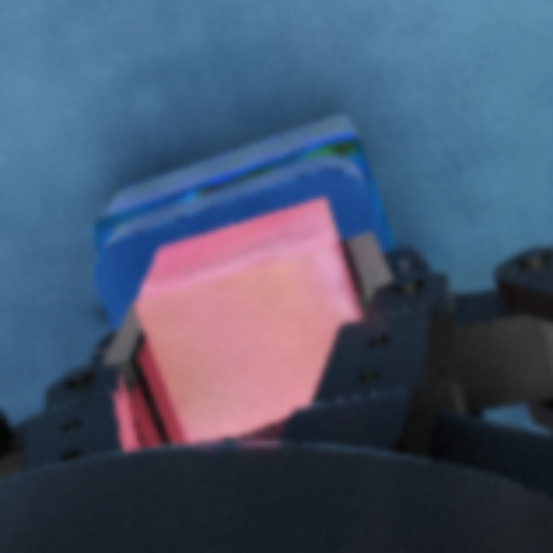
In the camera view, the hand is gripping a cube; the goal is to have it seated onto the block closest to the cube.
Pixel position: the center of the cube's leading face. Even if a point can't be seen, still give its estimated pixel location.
[267, 302]
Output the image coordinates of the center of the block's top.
[266, 337]
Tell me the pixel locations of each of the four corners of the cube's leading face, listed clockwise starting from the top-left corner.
[157, 247], [325, 195], [374, 353], [213, 400]
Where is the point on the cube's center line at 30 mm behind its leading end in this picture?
[266, 356]
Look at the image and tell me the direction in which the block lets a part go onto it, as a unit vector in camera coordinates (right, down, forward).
[0.01, -0.15, 0.99]
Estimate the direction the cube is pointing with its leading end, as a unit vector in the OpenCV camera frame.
[0.00, -0.15, 0.99]
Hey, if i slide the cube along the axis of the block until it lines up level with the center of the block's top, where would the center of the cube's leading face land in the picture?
[267, 298]
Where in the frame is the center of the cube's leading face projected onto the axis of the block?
[266, 342]
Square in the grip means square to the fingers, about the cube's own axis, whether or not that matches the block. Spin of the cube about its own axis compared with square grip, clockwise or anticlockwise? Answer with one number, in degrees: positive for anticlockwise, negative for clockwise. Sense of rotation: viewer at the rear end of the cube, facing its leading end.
0
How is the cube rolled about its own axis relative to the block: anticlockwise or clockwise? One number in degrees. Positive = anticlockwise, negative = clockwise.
-2
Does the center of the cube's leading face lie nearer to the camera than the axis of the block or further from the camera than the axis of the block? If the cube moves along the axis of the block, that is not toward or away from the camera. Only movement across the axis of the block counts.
nearer
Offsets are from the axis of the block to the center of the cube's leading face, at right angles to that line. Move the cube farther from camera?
Yes
